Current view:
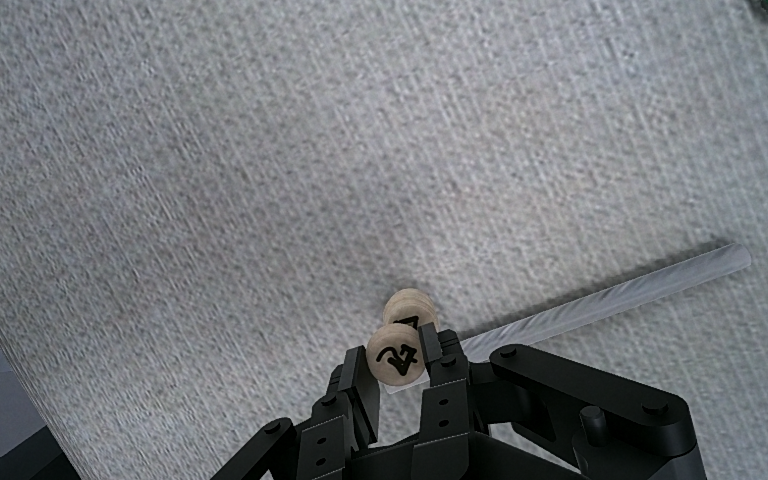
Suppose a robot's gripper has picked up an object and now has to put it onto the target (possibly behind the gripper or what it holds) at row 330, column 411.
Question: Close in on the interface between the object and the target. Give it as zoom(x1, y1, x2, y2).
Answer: zoom(320, 250, 450, 380)
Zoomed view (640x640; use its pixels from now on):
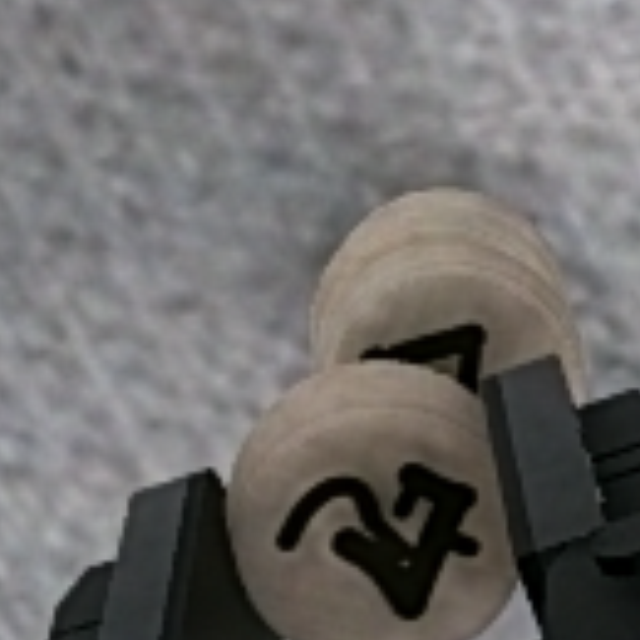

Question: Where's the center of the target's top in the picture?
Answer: (451, 395)

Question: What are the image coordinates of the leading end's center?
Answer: (376, 482)

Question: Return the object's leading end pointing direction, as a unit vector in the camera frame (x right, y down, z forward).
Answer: [-0.01, -0.26, 0.97]

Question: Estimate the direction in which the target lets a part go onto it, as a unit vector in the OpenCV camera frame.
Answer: [0.04, -0.14, 0.99]

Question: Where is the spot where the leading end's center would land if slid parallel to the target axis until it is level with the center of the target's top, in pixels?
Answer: (379, 419)

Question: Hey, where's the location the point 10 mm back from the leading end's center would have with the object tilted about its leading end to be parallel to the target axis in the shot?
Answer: (375, 527)

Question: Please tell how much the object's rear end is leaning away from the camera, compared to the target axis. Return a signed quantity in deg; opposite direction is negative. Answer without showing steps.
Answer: 7

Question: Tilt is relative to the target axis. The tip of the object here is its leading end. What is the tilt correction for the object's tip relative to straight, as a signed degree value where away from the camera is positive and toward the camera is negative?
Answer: +7°

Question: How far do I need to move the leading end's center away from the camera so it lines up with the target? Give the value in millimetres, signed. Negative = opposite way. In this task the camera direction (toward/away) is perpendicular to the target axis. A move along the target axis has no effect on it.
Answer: -2.2

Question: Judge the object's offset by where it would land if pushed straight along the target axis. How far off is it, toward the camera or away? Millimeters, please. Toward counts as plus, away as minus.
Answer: -2.2 mm

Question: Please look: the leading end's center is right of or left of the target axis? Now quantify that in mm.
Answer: Left, 6.6 mm

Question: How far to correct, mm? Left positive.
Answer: -6.6 mm

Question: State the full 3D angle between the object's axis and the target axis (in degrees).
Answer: 7 degrees
